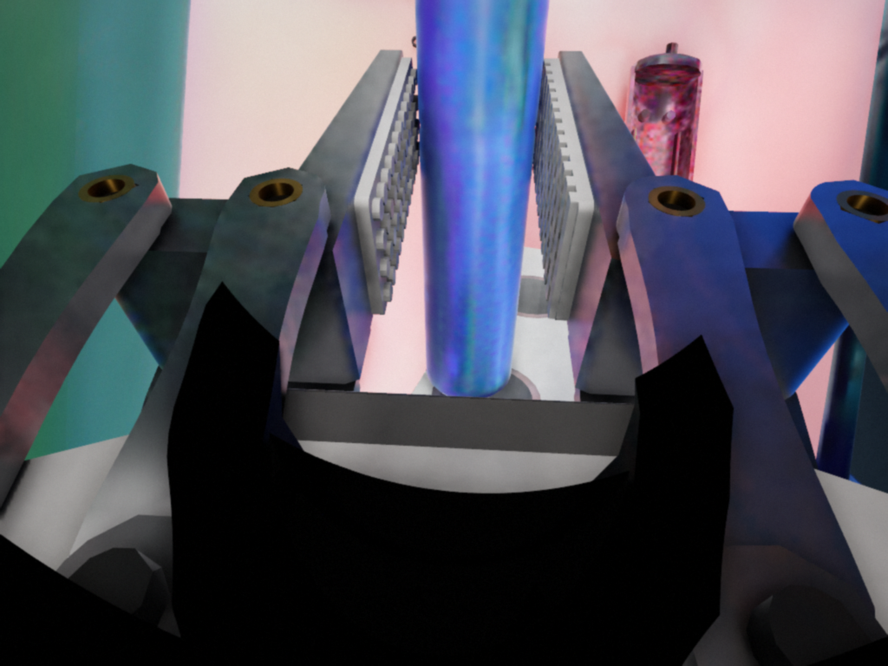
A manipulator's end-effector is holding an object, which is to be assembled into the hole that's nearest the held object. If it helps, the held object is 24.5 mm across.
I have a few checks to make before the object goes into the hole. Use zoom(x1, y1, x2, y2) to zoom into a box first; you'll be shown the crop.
zoom(240, 10, 730, 500)
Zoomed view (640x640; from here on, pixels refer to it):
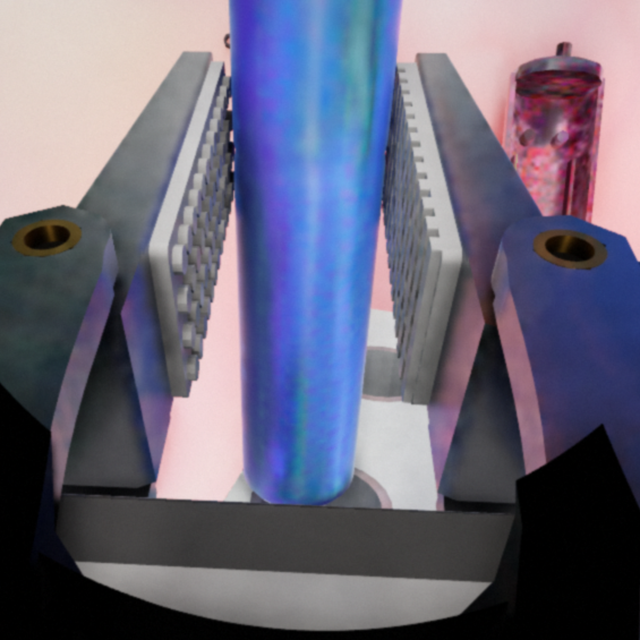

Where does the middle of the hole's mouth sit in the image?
[321, 504]

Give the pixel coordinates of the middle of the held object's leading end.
[298, 475]

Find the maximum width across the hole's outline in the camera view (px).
122 px

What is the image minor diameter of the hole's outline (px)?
81 px

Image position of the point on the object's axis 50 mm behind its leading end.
[305, 269]

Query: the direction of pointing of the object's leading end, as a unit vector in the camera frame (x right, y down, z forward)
[0.00, 0.79, 0.61]

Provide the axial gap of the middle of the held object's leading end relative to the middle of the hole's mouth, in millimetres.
2.2 mm

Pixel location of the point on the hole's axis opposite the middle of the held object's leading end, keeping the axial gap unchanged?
[321, 496]

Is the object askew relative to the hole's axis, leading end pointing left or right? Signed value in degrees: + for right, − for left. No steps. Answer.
0.6

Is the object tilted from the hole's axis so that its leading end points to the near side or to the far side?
Far side

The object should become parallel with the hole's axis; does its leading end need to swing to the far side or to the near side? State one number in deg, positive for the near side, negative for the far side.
2.4

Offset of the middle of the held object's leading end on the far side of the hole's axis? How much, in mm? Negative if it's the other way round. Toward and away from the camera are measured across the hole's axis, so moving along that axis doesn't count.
6.4

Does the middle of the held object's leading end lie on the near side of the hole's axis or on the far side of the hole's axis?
Far side
